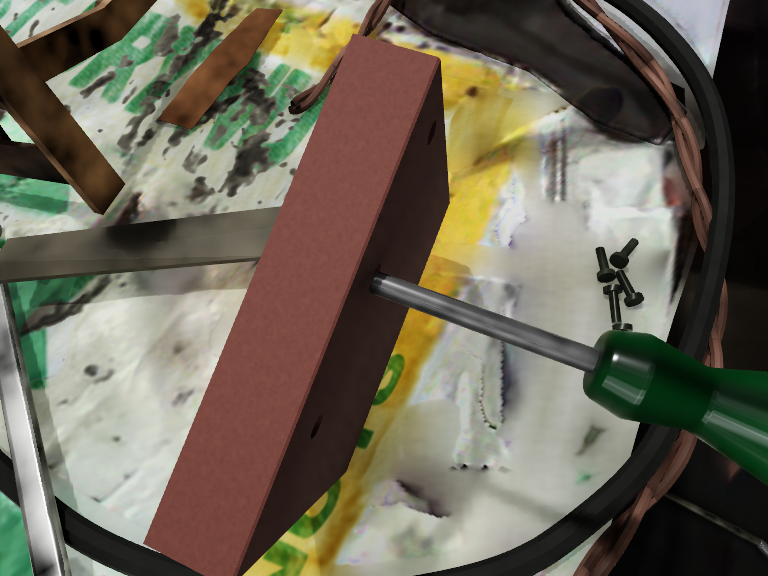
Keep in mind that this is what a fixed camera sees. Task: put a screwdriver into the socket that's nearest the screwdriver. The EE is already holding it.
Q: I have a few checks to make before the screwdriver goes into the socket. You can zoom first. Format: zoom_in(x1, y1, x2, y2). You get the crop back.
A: zoom_in(310, 190, 510, 390)
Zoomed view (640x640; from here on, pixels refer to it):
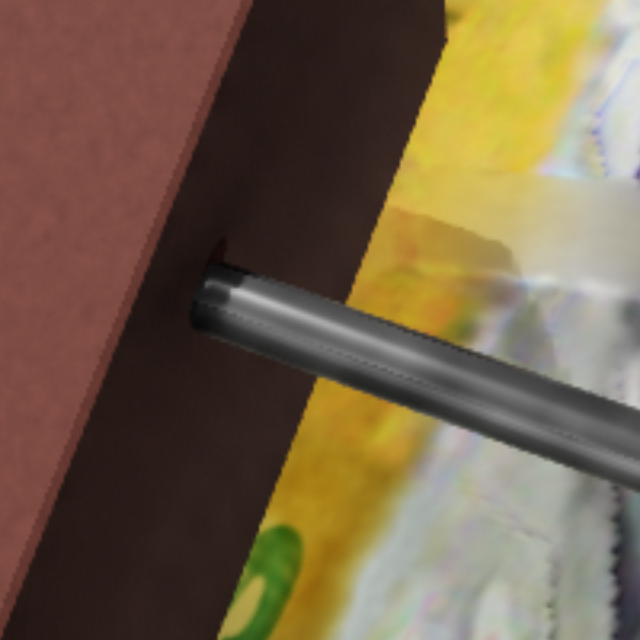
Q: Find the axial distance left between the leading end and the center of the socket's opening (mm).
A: 1.4 mm
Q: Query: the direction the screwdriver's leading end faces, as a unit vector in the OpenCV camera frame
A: [-0.92, -0.33, 0.19]
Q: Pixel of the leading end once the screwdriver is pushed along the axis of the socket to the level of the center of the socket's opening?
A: (181, 286)
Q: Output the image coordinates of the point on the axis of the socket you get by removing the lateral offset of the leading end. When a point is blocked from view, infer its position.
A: (228, 282)
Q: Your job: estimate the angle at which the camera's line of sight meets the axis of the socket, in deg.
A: 78.1°
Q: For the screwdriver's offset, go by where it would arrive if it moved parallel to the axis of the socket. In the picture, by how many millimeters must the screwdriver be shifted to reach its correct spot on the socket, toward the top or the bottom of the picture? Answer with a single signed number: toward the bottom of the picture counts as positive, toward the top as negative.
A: -1.4 mm
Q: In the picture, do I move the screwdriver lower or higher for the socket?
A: Move it higher in the picture.
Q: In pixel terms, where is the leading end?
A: (200, 293)
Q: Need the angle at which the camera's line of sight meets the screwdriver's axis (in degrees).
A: 77.8°
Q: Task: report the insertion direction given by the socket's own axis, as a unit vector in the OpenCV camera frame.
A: [-0.92, -0.34, 0.18]
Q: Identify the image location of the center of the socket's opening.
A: (210, 275)
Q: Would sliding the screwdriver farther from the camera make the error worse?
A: No
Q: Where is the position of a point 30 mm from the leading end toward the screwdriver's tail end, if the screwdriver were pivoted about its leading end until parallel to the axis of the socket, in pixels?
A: (619, 449)
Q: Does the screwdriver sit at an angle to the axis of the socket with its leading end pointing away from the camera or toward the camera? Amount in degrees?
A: Away, 0.2°
